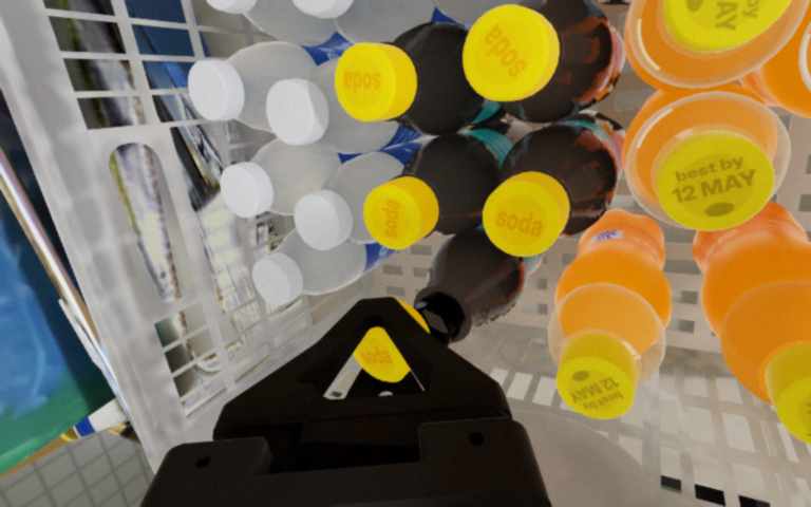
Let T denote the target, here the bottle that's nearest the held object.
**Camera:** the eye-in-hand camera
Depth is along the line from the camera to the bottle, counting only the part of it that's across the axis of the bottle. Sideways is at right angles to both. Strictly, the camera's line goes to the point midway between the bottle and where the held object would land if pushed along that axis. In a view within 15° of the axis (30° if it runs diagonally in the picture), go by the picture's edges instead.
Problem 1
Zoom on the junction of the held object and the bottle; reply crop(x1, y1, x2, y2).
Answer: crop(350, 220, 500, 370)
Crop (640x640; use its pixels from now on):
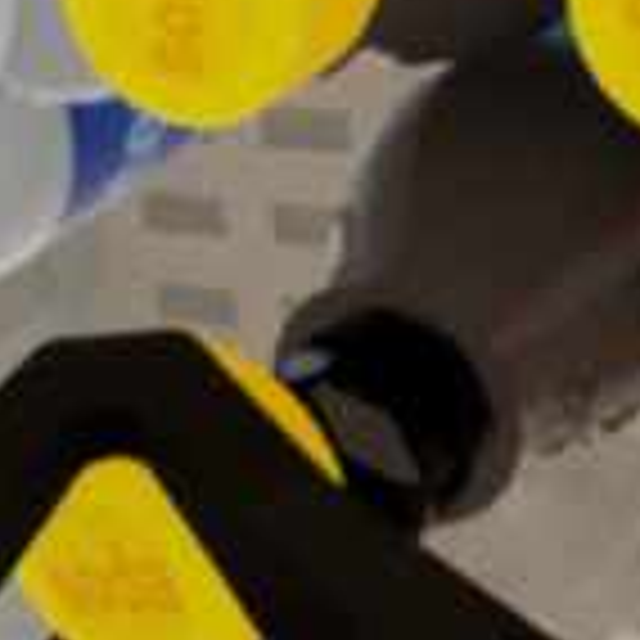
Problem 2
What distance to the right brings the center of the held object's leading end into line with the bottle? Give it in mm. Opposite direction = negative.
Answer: 8.8
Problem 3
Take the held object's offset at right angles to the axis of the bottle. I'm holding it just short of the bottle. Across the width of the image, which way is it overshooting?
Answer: To the left.
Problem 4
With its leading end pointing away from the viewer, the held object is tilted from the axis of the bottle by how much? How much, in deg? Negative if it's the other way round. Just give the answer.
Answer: -10
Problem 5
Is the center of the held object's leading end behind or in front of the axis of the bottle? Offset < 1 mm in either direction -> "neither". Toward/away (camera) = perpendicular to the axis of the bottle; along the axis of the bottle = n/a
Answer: in front
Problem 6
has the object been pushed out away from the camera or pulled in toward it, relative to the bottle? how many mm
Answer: pulled in toward the camera, 3.2 mm
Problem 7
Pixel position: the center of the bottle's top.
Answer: (335, 470)
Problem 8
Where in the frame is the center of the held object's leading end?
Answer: (224, 458)
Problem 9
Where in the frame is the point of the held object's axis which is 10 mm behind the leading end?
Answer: (164, 519)
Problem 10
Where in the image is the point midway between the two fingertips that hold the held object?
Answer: (134, 473)
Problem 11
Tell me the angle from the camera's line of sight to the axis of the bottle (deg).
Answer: 40
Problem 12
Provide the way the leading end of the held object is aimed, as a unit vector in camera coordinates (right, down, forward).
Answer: [0.55, -0.44, 0.71]
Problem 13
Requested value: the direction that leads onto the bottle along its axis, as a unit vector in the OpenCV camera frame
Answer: [0.47, -0.34, 0.81]
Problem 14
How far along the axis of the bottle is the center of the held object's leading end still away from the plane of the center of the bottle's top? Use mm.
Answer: 14.1 mm
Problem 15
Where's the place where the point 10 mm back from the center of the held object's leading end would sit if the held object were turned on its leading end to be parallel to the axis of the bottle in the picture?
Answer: (172, 510)
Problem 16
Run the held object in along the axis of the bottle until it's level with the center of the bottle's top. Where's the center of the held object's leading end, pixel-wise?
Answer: (289, 393)
